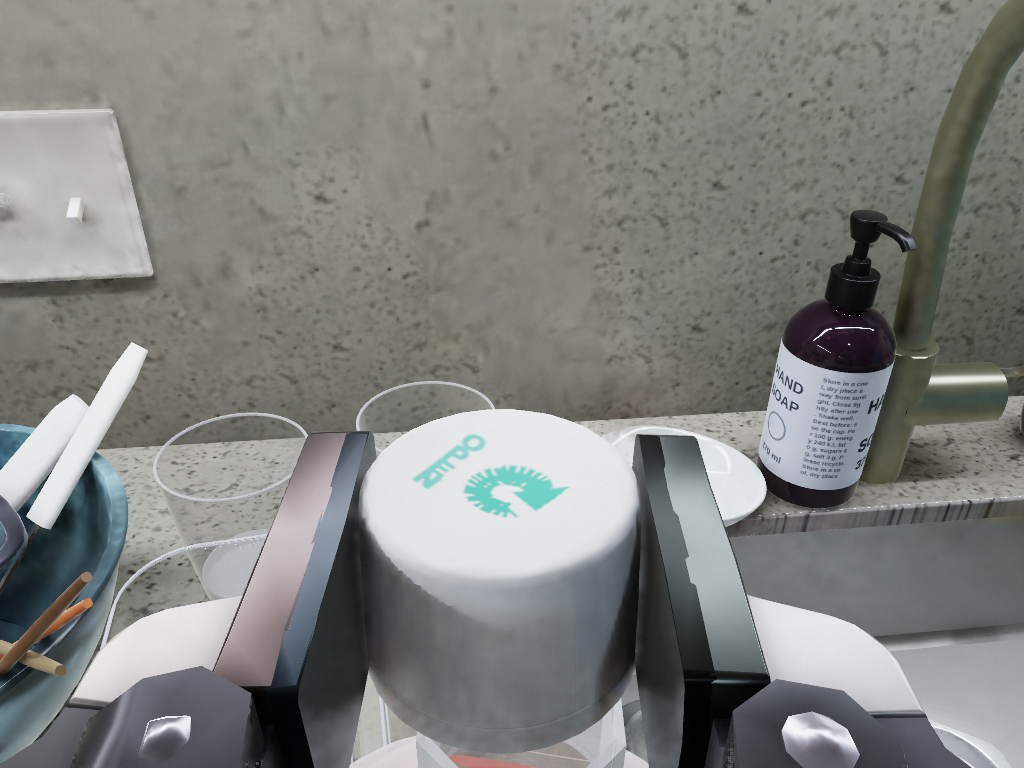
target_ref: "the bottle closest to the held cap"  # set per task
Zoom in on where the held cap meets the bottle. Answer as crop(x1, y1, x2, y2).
crop(310, 378, 700, 768)
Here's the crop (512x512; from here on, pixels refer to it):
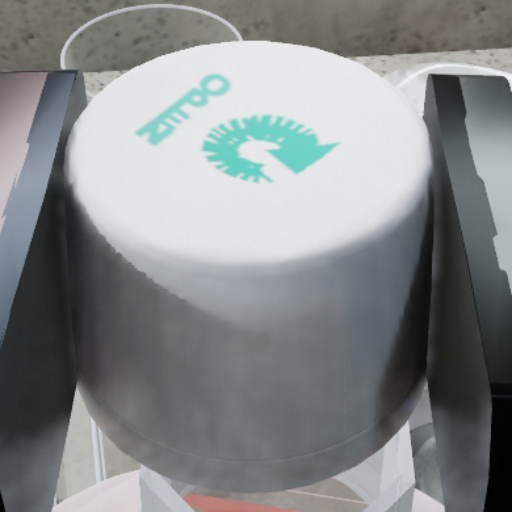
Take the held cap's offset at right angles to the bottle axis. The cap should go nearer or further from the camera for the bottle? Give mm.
Nearer, 1.9 mm.
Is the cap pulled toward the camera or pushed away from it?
pushed
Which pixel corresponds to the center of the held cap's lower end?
(252, 335)
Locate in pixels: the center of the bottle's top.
(277, 430)
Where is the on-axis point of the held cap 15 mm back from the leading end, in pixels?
(250, 211)
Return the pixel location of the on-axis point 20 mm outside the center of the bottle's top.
(281, 280)
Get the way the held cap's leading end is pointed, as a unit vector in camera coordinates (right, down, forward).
[0.00, 0.86, 0.52]
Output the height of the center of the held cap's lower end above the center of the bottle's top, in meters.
0.0109 m
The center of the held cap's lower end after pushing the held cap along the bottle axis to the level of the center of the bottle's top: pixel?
(251, 413)
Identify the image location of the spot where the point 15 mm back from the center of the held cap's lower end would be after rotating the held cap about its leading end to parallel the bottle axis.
(252, 212)
